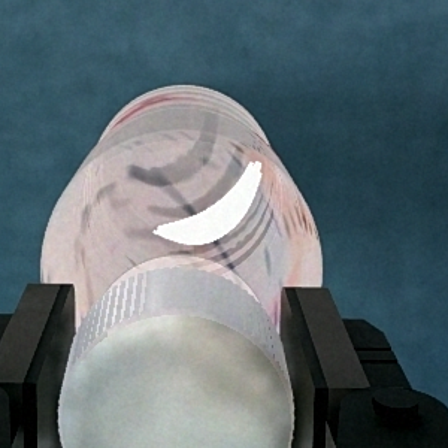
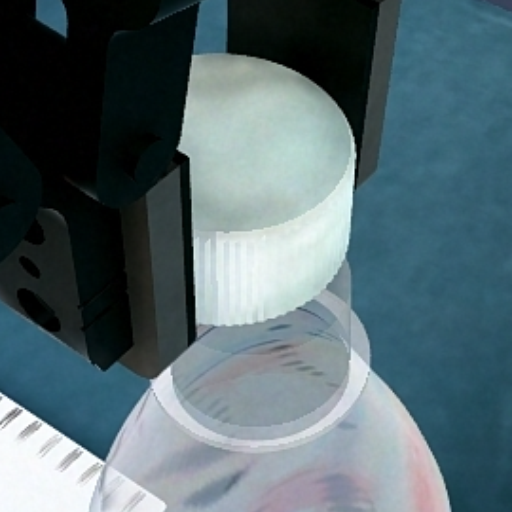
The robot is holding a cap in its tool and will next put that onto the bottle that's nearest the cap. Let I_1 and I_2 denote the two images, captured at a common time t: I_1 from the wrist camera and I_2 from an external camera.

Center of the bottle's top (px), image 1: (179, 345)
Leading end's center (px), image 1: (177, 369)
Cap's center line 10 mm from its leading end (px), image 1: (176, 399)
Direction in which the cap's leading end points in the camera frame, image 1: [0.01, -0.15, 0.99]
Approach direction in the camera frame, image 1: [0.01, -0.08, 1.00]
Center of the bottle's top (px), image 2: (260, 354)
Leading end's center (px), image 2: (225, 229)
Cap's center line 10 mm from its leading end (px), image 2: (225, 178)
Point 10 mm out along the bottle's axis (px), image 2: (257, 310)
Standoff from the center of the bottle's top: 0.024 m
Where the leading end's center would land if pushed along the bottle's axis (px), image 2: (235, 340)
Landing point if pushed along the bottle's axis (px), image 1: (178, 320)
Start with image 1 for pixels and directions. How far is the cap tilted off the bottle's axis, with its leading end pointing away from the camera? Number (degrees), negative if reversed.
-4
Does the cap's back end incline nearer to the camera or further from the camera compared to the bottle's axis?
Further
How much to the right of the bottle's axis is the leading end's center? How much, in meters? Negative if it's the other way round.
0.000
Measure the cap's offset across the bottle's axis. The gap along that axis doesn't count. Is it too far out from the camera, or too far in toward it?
Too far in toward the camera, 5 mm.
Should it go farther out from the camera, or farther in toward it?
Farther out from the camera, 5 mm.
